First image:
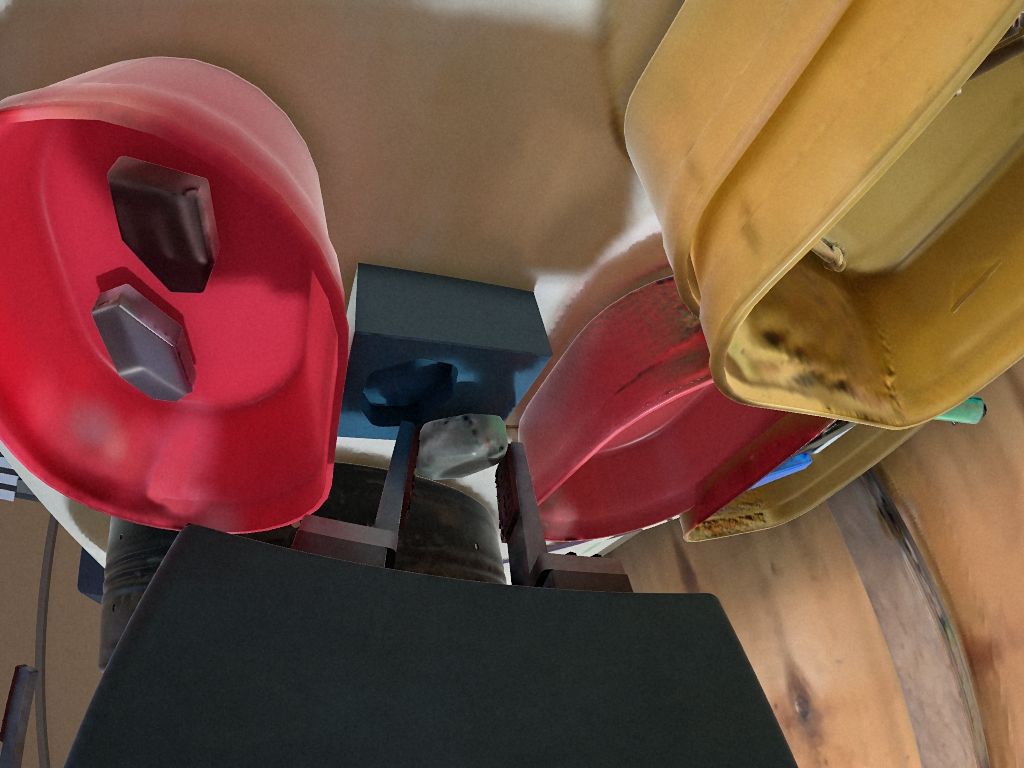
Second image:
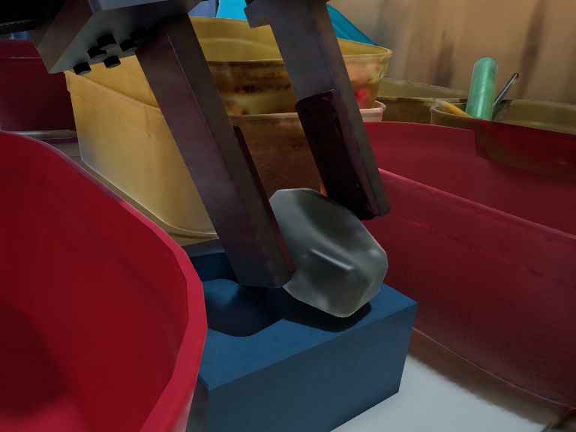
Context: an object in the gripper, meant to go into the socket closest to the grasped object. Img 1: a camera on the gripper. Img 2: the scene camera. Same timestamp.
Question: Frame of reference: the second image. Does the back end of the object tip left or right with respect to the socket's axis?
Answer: right

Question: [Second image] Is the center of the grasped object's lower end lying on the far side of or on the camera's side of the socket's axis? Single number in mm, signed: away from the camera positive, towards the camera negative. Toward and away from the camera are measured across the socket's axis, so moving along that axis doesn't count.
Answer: 5.1

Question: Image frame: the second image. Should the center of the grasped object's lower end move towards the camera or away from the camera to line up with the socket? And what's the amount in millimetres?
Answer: 5.1 mm towards

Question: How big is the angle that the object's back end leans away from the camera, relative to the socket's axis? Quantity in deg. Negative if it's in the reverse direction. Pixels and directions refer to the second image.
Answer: -8

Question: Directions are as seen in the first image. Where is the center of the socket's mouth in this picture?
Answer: (407, 396)

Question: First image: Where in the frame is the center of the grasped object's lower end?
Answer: (456, 429)

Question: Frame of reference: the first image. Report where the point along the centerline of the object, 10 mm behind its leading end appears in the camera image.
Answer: (458, 452)

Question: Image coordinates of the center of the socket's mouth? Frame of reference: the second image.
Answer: (226, 288)

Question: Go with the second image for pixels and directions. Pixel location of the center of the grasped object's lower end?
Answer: (311, 269)

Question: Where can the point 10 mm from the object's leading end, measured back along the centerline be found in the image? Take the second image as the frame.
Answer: (320, 242)

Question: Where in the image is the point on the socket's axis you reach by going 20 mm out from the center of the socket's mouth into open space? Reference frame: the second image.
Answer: (229, 225)

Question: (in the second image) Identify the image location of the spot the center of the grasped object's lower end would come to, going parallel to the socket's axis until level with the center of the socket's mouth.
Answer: (308, 287)

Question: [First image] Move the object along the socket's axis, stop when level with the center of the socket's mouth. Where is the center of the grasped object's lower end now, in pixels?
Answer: (454, 416)

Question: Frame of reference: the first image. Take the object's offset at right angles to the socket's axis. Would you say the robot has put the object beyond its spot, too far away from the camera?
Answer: Yes

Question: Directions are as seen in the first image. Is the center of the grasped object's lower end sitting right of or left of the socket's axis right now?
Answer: right
